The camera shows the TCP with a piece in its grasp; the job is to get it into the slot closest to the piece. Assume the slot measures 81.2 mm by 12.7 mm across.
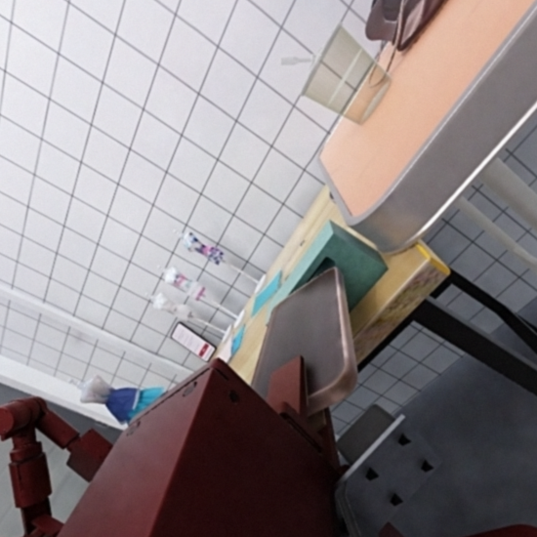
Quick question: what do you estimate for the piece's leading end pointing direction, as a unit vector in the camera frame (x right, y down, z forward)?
[0.12, -0.48, 0.87]

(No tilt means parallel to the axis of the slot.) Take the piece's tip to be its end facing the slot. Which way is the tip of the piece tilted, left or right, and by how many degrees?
Right, 4.0 degrees

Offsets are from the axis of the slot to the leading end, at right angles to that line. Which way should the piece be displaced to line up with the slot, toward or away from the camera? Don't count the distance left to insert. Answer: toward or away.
away

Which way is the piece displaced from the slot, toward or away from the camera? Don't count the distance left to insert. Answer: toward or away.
toward

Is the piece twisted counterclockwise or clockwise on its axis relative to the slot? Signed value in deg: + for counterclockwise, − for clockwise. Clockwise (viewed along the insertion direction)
-18.8

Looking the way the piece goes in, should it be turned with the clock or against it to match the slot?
Against it

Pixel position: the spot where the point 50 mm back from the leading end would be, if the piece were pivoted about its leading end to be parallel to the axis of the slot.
[307, 316]

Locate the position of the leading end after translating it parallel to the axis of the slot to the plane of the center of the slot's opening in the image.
[306, 288]

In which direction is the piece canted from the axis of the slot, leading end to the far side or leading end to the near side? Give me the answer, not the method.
far side

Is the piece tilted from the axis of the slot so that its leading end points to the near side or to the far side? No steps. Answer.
far side

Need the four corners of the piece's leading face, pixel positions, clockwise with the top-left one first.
[277, 302], [330, 266], [336, 275], [284, 310]

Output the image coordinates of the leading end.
[306, 289]

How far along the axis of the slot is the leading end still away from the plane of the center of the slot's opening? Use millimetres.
2.3 mm

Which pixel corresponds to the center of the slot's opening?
[307, 291]
